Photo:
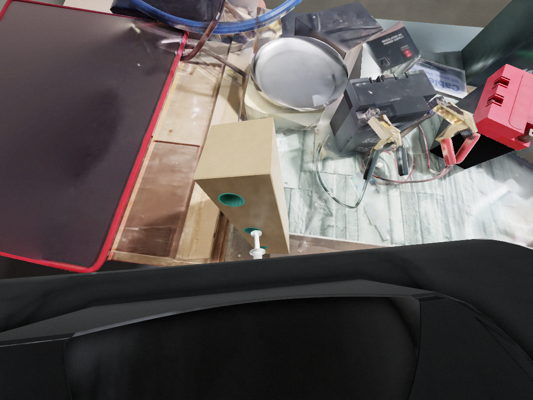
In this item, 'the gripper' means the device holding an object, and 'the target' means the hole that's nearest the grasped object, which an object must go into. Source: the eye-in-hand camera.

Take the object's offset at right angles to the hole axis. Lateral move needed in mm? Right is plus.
-3.7 mm
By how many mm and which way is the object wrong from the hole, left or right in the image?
3.7 mm right
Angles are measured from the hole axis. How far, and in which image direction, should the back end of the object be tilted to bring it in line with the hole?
7° to the left
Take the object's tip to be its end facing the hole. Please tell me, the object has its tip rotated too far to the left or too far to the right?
Too far to the left.
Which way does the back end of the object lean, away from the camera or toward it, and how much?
Toward the camera, 8 degrees.
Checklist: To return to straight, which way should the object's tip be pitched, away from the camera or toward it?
The tip should be pitched 8° toward the camera.
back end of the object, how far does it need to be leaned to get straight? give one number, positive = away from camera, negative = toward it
+8°
